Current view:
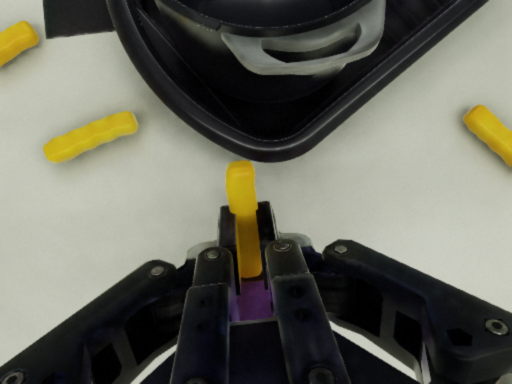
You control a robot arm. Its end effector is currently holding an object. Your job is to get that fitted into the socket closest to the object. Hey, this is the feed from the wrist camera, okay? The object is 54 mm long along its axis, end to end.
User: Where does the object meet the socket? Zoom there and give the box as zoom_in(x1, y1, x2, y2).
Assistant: zoom_in(180, 180, 320, 320)
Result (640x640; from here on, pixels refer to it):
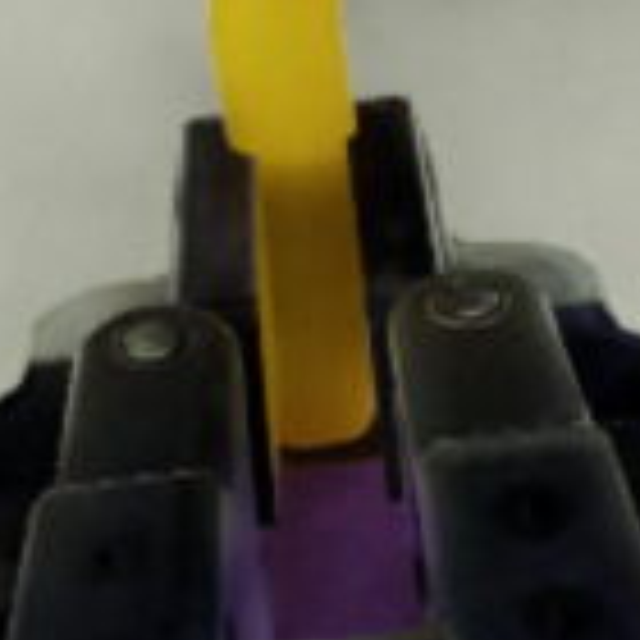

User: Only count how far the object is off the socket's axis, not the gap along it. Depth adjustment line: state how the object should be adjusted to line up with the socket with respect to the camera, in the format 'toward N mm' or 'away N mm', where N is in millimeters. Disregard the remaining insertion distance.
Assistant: away 4 mm

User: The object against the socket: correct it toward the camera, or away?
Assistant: away

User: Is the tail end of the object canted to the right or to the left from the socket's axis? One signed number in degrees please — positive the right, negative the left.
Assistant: 0
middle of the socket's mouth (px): (334, 419)
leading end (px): (318, 424)
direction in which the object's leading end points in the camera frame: [0.07, 0.91, 0.42]
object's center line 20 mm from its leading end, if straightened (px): (302, 253)
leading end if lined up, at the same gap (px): (332, 397)
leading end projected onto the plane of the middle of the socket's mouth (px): (320, 447)
